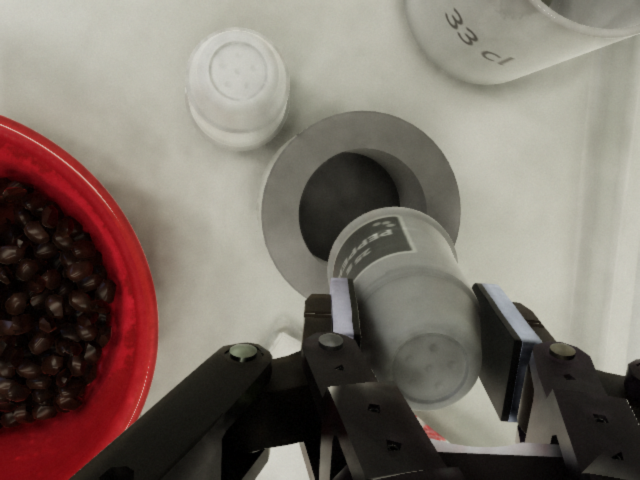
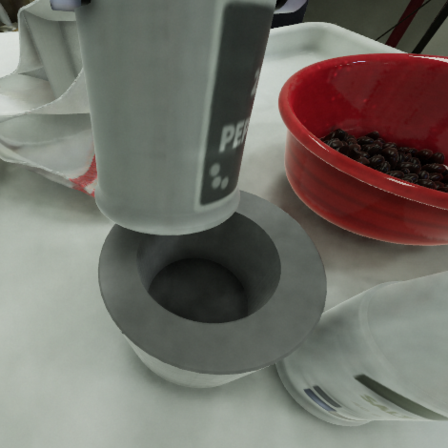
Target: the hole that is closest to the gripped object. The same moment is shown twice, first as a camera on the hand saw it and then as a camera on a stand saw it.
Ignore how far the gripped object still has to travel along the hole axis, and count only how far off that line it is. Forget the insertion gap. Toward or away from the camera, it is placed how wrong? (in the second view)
Too far away from the camera

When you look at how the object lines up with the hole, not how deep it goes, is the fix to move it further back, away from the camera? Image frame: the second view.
No

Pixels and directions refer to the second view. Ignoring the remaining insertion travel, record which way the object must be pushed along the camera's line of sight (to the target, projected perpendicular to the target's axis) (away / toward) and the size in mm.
Toward, 13.3 mm

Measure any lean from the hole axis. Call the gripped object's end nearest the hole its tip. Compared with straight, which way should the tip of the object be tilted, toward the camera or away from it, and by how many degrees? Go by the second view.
Away from the camera, 13°

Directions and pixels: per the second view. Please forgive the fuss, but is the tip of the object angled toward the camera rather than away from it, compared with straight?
Yes

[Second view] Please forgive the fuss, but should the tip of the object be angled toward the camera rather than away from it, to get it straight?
No

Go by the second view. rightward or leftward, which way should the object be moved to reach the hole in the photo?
rightward

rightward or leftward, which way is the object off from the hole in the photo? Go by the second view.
leftward

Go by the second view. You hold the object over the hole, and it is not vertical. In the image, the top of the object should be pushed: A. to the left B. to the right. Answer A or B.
A

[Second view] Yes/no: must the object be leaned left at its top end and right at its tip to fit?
yes

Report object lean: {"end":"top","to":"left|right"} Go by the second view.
{"end":"top","to":"right"}
